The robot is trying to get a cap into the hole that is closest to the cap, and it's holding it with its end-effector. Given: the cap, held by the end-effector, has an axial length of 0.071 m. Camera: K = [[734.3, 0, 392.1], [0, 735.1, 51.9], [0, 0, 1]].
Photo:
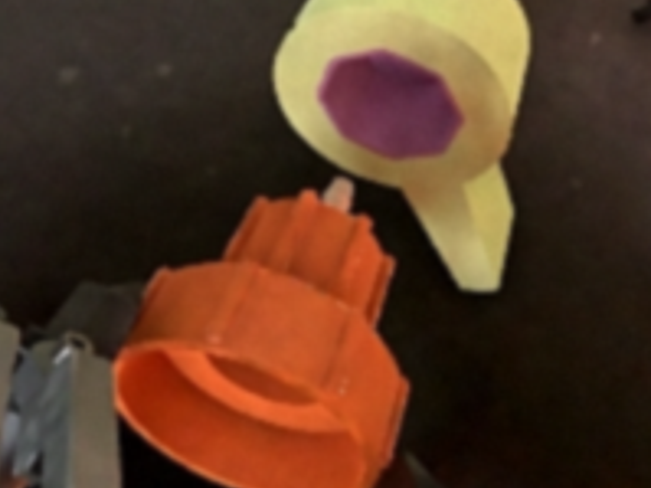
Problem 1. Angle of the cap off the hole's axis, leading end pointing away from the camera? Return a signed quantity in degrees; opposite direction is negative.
4.4
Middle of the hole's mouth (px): (388, 108)
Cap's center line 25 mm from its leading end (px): (313, 255)
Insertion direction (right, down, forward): [0.27, -0.63, 0.73]
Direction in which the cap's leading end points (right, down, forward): [0.26, -0.57, 0.78]
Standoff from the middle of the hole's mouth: 29 mm
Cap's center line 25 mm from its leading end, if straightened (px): (312, 259)
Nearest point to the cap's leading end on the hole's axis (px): (359, 180)
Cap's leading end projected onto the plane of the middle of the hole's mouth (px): (373, 113)
